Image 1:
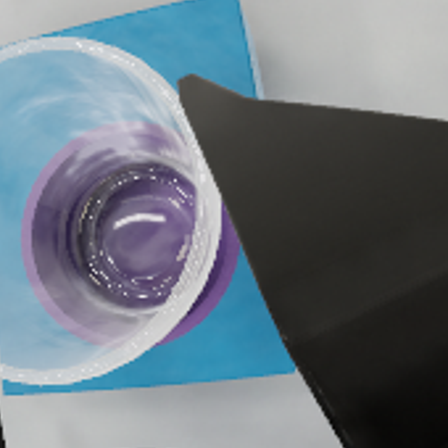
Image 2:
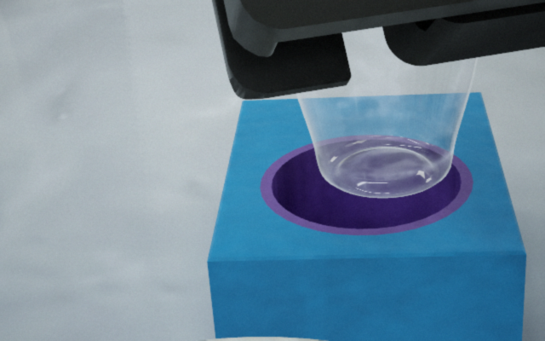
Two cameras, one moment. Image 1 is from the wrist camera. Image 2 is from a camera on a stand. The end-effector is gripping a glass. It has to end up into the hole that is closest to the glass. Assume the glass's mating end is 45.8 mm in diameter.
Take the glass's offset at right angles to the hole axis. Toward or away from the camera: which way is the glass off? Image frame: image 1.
Toward the camera

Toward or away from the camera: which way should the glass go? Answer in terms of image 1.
Away from the camera
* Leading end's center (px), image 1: (142, 236)
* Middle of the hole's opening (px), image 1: (125, 234)
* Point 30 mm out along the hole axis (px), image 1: (79, 222)
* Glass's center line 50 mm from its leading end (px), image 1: (55, 209)
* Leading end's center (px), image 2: (384, 172)
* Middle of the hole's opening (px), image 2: (365, 180)
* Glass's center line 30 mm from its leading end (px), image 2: (382, 63)
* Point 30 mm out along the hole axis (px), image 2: (362, 73)
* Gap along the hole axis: 3.0 mm
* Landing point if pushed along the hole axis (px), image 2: (384, 182)
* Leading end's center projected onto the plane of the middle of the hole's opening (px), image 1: (145, 237)
